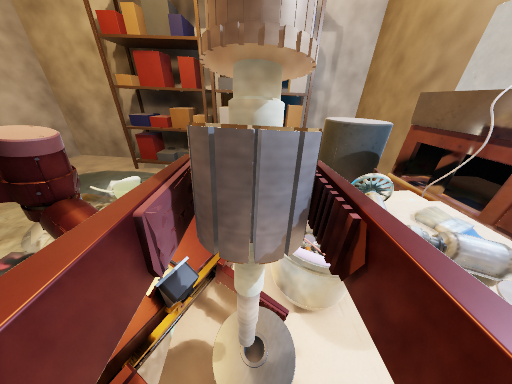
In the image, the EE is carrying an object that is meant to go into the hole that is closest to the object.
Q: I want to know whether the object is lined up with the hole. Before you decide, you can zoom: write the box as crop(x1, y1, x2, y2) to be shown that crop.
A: crop(200, 284, 300, 384)
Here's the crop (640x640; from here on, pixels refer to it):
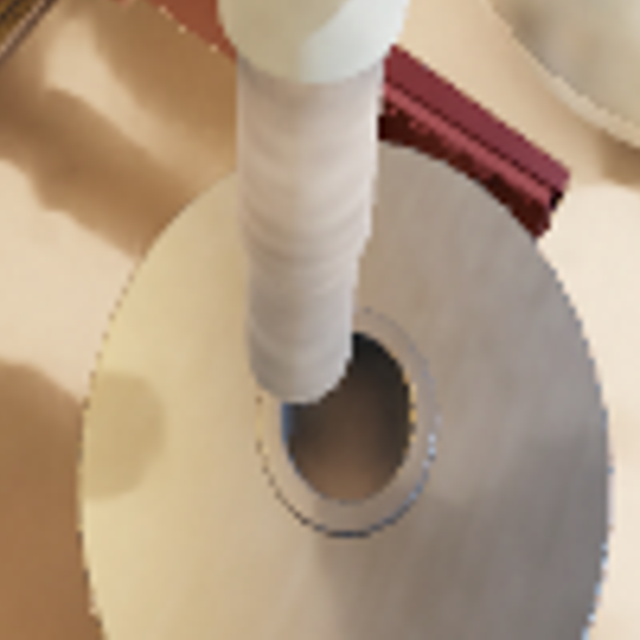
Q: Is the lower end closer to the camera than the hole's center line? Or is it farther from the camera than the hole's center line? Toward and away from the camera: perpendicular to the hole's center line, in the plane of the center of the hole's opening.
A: closer
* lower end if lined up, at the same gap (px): x=354, y=322
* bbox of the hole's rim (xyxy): [281, 332, 412, 499]
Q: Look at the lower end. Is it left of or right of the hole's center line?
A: left
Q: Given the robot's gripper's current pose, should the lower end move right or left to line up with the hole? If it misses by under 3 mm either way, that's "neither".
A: right
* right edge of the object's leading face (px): x=350, y=350
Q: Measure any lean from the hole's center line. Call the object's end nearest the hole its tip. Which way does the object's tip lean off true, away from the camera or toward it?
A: Toward
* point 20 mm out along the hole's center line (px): x=354, y=318
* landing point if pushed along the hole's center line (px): x=295, y=435
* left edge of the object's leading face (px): x=245, y=343
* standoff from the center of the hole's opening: 19 mm
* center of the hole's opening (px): x=347, y=411
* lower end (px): x=298, y=347
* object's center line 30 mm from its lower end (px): x=307, y=127
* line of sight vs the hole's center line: 19 degrees
